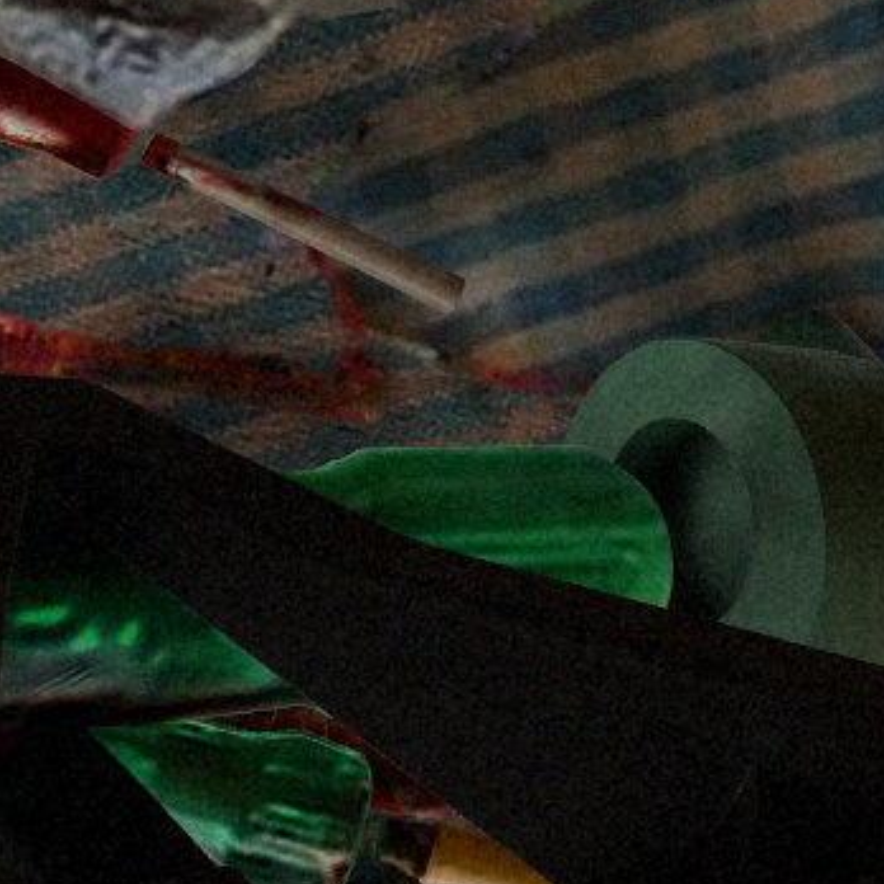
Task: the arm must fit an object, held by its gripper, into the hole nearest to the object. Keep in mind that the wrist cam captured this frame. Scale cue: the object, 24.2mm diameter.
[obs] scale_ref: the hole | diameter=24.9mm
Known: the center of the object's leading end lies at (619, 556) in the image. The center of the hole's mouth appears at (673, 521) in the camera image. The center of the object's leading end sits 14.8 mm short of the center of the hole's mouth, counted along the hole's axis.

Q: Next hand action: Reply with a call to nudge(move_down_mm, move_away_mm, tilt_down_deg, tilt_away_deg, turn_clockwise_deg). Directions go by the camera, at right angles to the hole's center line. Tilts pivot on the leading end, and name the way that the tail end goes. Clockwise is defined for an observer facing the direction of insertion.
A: nudge(-3.4, 4.8, 0, 0, 0)
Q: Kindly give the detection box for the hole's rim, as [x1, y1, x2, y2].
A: [603, 418, 753, 632]
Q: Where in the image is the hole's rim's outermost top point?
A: (663, 418)
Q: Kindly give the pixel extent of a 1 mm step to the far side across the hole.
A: 6.0
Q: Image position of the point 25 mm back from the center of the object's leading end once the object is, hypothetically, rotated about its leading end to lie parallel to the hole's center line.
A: (435, 572)
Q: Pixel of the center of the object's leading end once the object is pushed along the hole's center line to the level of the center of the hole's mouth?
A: (706, 549)
